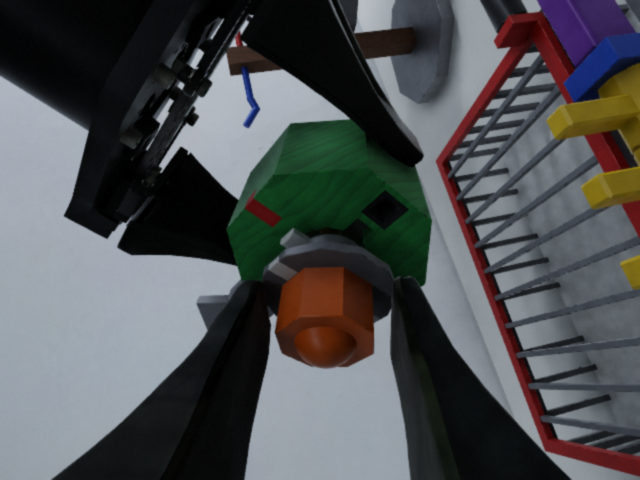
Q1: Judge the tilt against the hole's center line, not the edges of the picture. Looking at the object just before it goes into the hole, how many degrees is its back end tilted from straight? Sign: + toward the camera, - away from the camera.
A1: -7°
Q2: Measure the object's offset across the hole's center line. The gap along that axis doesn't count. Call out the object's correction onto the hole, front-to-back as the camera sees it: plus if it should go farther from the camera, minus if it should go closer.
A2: +3.3 mm
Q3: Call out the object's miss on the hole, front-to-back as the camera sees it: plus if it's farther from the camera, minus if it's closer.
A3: -3.3 mm
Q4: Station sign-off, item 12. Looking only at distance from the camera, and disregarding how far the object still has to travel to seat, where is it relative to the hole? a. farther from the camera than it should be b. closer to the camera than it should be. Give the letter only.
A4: b
